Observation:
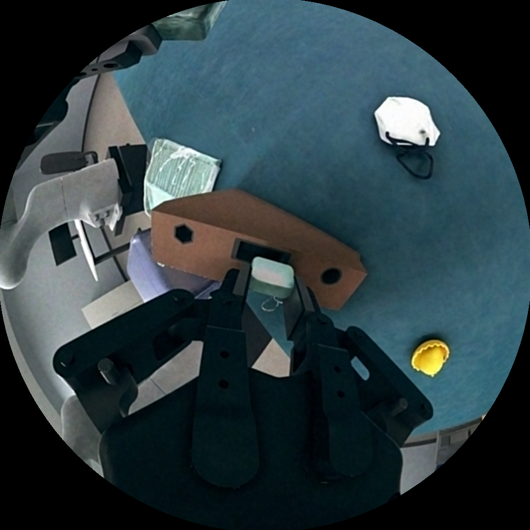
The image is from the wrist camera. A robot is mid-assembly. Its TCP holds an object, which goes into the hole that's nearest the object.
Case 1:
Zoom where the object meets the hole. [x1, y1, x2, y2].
[200, 200, 330, 330]
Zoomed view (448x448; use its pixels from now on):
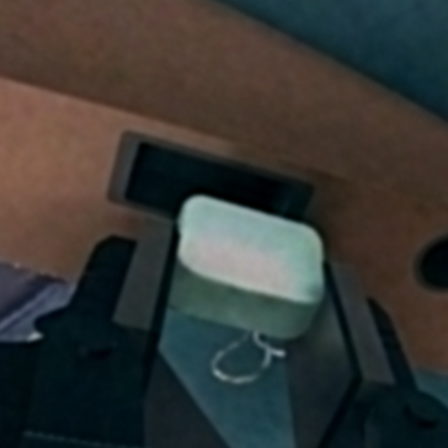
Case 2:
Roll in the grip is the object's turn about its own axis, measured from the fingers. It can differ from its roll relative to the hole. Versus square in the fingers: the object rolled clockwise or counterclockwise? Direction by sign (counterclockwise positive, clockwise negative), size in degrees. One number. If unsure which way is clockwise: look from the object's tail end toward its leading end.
-1
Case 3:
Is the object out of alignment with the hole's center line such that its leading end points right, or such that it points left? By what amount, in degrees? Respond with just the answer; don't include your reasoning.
right, 2 degrees
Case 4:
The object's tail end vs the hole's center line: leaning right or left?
left
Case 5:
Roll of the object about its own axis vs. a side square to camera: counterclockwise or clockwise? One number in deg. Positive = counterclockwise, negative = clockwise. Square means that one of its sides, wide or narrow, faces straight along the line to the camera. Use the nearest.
-14
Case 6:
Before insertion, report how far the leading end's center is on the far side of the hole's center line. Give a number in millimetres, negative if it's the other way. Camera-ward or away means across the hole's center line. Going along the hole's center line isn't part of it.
6
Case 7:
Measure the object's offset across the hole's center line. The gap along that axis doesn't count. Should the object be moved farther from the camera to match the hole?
No
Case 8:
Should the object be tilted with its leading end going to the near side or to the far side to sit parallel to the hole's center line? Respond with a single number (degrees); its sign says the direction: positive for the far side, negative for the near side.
-1
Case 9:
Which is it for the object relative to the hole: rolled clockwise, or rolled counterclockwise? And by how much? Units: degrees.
counterclockwise, 1 degree
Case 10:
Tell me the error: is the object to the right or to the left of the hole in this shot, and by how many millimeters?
To the right, 8 millimeters
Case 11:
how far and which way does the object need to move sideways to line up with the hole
8 mm left
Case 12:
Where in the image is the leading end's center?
(247, 230)
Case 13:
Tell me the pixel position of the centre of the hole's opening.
(208, 192)
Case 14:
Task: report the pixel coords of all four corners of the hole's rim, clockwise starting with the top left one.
(139, 139), (297, 186), (272, 241), (123, 199)
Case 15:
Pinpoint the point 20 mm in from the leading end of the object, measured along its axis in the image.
(242, 300)
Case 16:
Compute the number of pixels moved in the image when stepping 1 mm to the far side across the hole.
4.4
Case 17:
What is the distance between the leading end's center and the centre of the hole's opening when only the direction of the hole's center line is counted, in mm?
4 mm
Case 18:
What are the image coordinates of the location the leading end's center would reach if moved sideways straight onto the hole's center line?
(207, 203)
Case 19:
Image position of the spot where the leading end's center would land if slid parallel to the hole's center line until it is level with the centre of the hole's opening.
(248, 219)
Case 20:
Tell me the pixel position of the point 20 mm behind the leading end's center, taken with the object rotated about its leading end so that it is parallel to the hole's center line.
(245, 302)
